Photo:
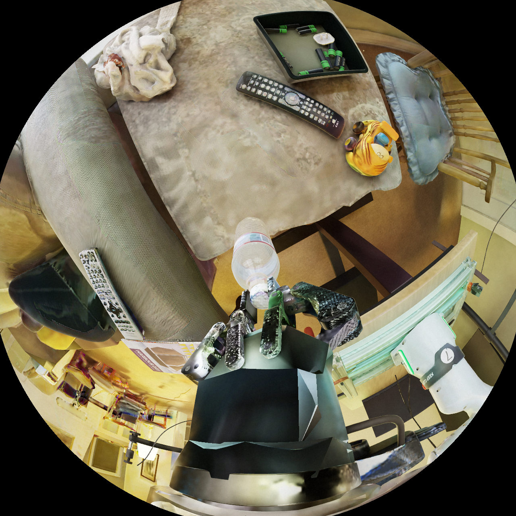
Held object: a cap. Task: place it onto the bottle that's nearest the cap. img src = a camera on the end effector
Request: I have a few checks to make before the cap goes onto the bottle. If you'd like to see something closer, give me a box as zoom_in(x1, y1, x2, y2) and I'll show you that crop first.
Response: zoom_in(200, 240, 300, 340)
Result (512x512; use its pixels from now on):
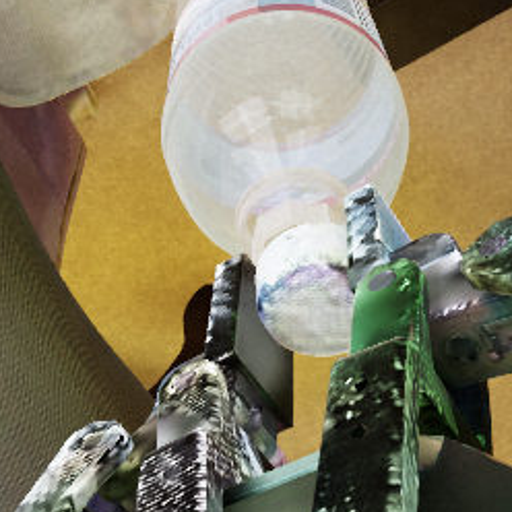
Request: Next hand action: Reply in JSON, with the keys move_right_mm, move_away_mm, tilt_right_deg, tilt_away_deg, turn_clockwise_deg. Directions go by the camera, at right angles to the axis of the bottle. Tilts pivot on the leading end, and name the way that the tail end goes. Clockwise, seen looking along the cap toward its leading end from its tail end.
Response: {"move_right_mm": -3.6, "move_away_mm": 3.8, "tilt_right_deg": 2, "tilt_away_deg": 6, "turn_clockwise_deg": 0}
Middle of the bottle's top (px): (301, 258)
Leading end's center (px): (321, 277)
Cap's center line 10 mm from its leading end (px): (323, 306)
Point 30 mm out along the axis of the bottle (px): (313, 354)
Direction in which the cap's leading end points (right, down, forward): [-0.02, -0.39, 0.92]
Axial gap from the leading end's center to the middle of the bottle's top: 11.8 mm
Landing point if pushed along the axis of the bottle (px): (316, 242)
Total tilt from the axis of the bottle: 6.1°
